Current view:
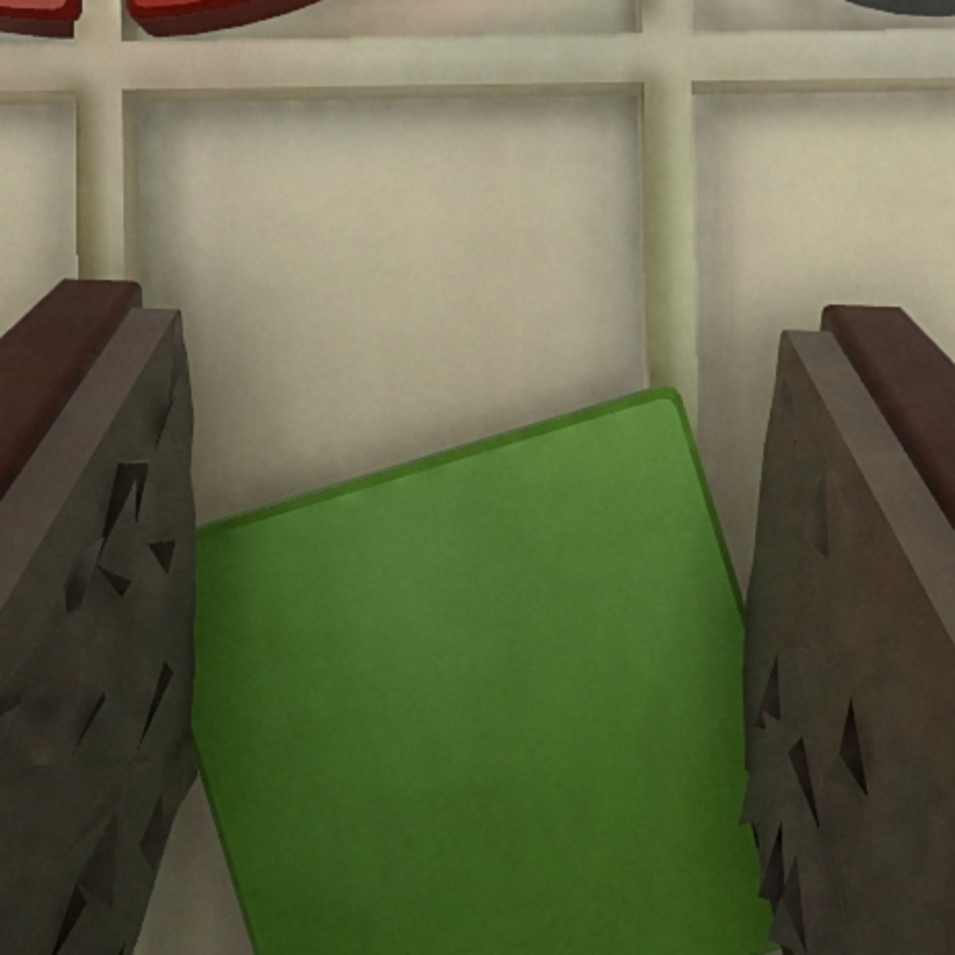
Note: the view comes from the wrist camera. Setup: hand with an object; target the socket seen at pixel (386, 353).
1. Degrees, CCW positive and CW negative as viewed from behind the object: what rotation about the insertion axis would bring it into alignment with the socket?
-16.1°

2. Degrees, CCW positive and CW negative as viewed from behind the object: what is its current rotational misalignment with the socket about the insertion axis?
16.1°

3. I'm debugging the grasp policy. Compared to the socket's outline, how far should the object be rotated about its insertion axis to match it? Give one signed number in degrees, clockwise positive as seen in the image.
16.1°

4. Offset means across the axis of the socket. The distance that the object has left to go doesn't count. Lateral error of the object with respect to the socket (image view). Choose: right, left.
Right

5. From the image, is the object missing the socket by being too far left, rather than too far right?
No

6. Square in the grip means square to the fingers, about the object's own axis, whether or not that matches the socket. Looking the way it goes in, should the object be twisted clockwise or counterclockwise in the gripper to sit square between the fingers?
It should be twisted clockwise in the gripper.

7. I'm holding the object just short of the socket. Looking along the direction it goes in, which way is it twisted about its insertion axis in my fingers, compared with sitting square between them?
Counterclockwise

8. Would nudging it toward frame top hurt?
No
